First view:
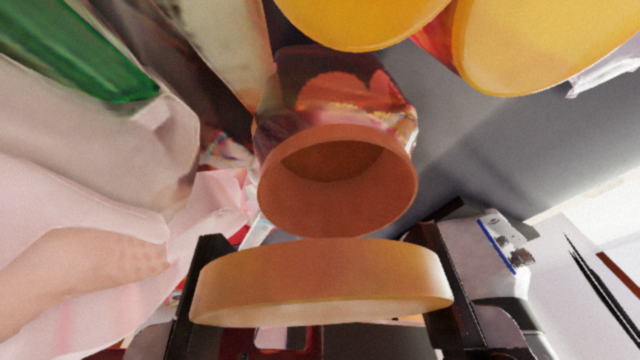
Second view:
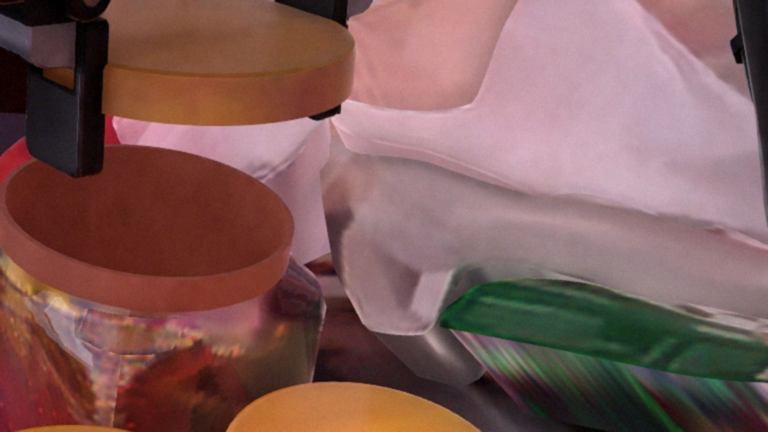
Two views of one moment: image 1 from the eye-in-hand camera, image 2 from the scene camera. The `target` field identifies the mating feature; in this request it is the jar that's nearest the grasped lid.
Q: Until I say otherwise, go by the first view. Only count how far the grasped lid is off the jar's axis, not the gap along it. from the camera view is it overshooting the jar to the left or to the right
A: to the left

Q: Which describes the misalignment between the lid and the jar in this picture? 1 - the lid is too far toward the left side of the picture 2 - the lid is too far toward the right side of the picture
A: 1

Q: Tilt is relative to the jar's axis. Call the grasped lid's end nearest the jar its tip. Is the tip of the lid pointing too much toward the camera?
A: Yes

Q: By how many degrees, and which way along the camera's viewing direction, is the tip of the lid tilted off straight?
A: 7° toward the camera
